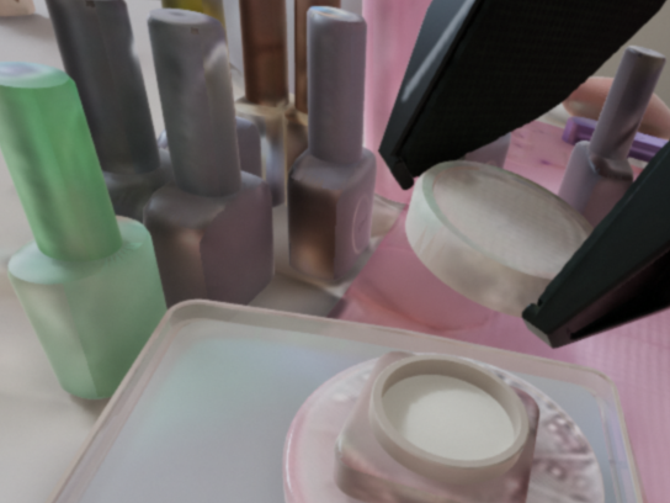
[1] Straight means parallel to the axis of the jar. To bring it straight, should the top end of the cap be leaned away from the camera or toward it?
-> Lean it 2.5 degrees away from the camera.

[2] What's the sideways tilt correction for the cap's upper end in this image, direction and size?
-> Left, 7.9°

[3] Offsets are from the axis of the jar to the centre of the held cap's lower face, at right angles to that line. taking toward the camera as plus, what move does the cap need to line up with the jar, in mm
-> +18 mm
